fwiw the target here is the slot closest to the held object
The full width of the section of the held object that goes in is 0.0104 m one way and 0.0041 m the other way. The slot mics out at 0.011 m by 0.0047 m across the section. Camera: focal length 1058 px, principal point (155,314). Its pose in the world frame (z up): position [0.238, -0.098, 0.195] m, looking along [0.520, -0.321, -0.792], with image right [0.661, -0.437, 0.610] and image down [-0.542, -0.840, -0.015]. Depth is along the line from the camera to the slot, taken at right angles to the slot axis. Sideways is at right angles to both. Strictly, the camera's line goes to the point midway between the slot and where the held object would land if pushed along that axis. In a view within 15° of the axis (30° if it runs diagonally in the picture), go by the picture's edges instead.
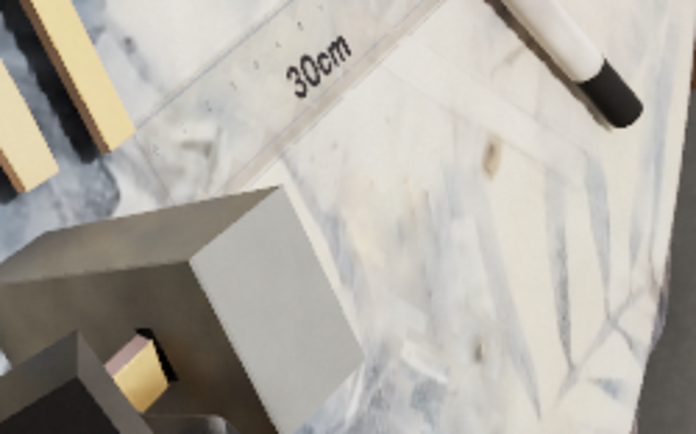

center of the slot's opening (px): (157,355)
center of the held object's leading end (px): (155,359)
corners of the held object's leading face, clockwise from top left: (137,334), (153,340), (174,384), (158,377)
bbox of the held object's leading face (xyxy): [137, 334, 174, 384]
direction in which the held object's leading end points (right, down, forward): [0.67, -0.63, 0.40]
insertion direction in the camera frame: [0.66, -0.54, 0.52]
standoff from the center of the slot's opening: 1 mm
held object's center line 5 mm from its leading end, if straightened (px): (136,376)
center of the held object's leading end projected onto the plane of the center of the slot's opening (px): (159,356)

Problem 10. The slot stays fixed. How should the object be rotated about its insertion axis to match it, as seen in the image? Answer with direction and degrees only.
counterclockwise 16.8 degrees

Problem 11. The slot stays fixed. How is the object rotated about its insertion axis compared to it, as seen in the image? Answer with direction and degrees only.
clockwise 16.8 degrees

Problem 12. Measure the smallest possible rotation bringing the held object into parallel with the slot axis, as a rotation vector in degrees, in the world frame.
[0, 6, -6]

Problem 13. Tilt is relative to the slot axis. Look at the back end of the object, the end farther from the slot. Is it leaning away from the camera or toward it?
Away

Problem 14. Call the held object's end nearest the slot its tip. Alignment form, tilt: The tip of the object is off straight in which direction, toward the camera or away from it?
The tip is off straight by 7.9° toward the camera.

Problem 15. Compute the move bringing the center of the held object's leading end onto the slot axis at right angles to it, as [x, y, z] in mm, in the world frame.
[0.0, 0.3, -0.3]

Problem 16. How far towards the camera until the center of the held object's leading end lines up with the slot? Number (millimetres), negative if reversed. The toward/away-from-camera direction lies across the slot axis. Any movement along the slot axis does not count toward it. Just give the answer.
0

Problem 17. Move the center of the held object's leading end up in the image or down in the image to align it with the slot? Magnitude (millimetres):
0 mm
